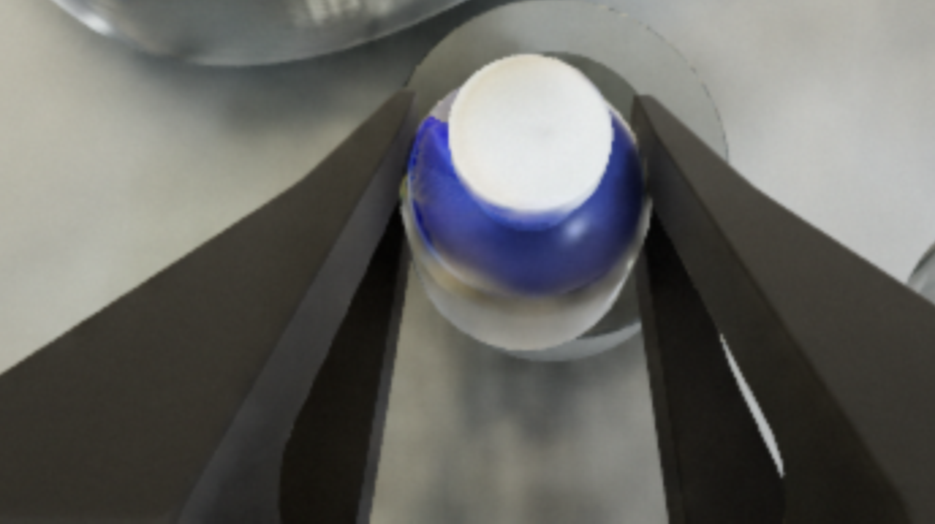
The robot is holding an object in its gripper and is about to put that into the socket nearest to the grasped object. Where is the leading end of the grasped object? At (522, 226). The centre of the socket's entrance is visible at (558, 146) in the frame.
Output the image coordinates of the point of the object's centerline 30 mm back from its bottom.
(533, 139)

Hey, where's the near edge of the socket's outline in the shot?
(540, 256)

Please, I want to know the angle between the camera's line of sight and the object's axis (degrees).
18 deg

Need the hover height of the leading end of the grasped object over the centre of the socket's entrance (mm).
19.6 mm

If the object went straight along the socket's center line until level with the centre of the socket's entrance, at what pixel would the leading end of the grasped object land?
(519, 255)

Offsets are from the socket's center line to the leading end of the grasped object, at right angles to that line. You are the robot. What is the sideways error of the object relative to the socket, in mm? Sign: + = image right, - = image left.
-3.5 mm

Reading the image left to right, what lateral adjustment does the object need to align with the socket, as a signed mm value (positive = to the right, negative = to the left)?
+3.5 mm

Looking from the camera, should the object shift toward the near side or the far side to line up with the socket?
Far side

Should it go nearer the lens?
No

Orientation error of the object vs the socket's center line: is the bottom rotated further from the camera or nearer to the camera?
Nearer
